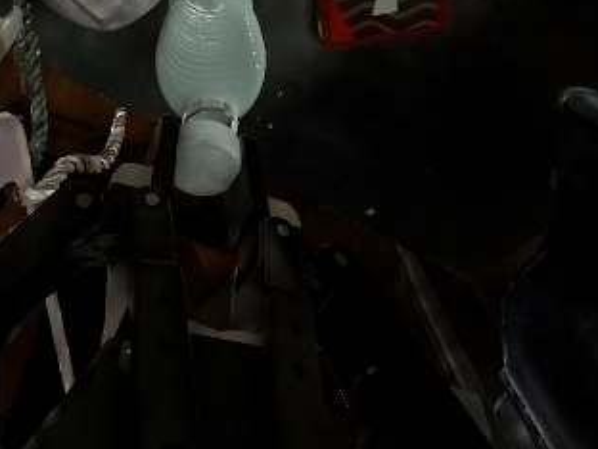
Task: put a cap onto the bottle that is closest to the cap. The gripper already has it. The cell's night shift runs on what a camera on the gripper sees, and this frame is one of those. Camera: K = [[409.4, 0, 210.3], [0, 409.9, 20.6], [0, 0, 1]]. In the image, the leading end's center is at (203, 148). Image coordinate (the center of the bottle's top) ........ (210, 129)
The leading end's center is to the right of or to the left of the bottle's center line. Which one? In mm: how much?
Left, 2.9 mm
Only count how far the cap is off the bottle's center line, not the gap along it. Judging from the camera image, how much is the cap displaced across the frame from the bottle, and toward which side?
2.9 mm toward the left
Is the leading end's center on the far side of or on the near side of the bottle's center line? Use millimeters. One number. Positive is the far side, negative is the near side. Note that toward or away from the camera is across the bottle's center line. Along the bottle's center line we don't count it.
-0.2
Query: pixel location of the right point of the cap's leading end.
(240, 147)
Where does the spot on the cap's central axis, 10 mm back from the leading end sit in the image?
(203, 166)
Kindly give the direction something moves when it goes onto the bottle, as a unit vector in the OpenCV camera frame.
[-0.01, -0.42, 0.91]
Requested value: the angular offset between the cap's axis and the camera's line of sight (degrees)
43°
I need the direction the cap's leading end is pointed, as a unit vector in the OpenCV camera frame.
[-0.01, -0.44, 0.90]
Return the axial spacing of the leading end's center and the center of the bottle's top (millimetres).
11.6 mm
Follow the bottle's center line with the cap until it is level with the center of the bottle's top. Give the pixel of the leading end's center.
(203, 129)
